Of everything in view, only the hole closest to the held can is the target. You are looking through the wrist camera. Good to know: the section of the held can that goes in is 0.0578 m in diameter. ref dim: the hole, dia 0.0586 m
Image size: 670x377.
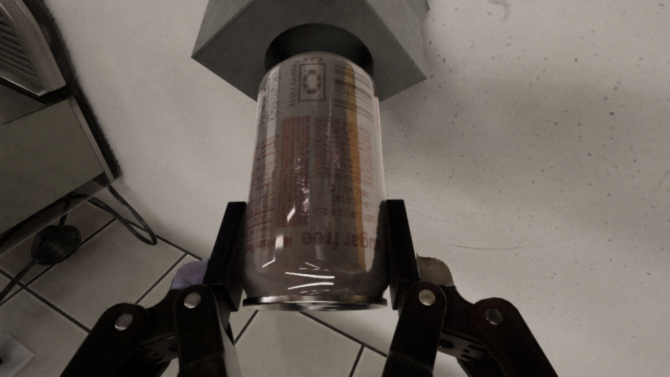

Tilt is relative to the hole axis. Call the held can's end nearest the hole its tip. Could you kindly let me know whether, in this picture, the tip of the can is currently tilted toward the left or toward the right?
The tip is tilted toward the left.

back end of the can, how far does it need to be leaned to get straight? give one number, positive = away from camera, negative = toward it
-4°

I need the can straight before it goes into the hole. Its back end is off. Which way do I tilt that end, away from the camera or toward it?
Toward the camera.

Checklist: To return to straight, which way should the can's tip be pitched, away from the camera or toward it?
The tip should be pitched 4° away from the camera.

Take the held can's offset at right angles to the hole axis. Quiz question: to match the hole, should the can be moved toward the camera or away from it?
Away from it
